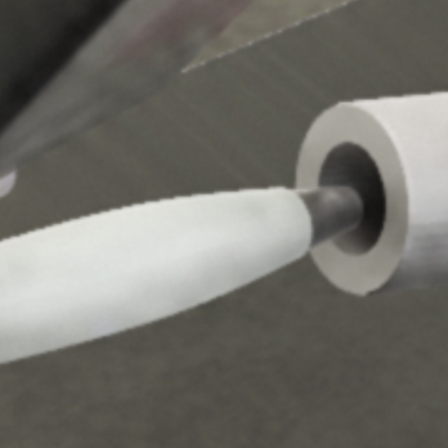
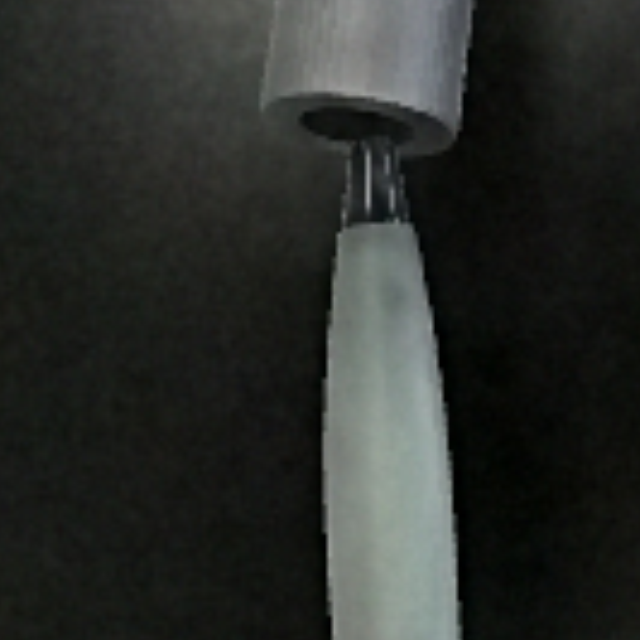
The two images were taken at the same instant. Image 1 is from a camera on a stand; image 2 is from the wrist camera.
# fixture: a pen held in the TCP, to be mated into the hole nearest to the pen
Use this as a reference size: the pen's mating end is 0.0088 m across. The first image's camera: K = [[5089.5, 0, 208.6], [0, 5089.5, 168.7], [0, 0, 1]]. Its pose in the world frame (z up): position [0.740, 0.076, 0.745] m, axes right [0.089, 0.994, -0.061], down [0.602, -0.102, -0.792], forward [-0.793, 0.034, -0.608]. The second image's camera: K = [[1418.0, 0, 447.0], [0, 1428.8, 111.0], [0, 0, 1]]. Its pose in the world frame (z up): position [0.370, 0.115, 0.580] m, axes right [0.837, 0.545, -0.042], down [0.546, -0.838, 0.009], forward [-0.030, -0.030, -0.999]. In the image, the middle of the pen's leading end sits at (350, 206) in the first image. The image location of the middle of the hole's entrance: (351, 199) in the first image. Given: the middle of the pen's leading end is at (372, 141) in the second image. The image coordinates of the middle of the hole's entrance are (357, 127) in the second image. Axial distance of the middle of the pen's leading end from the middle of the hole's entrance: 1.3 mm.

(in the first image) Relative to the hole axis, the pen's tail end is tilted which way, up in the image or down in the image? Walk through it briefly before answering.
Leading end at (350, 206)
30 mm back along its center line: (117, 270)
If it were straight, that would be at (85, 235)
The difference has a component of 37.8 px down in the image
At about 11.03 px/mm, that's 37.8 / 11.03 = 3.4 mm
Its tail end leans asin(3.4 / 30) = 7° that way, so its leading end points up in the image
So: down
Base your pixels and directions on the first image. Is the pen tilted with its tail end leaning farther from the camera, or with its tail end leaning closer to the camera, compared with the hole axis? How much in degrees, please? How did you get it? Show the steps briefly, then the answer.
If it were straight, the pen would be seen about 54° from end-on
It's seen about 47° from end-on
Its tail end leans 54 - 47 = 7° closer to the camera, so its leading end points farther from the camera
So: 7° closer
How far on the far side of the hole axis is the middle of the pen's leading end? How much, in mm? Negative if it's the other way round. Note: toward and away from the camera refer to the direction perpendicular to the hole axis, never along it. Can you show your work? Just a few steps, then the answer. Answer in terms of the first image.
The first image: leading end at (350, 206), hole at (351, 199)
The second image: leading end at (372, 141), hole at (357, 127)
Let g be the gap along the axis, d the offset away from the first image's camera, and s the offset downward in the first image
s ≈ 0.7 mm
In the first image it looks 0.2 mm out along the axis: 0.81 g + 0.59 d = 0.2
In the second image it looks 1.5 mm across the axis (right is positive): -0.77 d + 0.64 s = 1.5
Solving: g = 1.2 mm, d = -1.4 mm
So: -1.4
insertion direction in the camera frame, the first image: [0.82, -0.09, 0.57]
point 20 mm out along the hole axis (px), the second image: (327, 344)
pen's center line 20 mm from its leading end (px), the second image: (382, 362)
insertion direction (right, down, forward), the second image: [0.11, -0.94, 0.31]
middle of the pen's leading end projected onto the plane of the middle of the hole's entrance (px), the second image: (374, 128)
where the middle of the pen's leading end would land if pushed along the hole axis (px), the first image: (360, 205)
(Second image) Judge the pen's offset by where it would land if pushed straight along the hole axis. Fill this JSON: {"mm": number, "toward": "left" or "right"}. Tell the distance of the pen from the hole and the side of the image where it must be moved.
{"mm": 1.5, "toward": "left"}
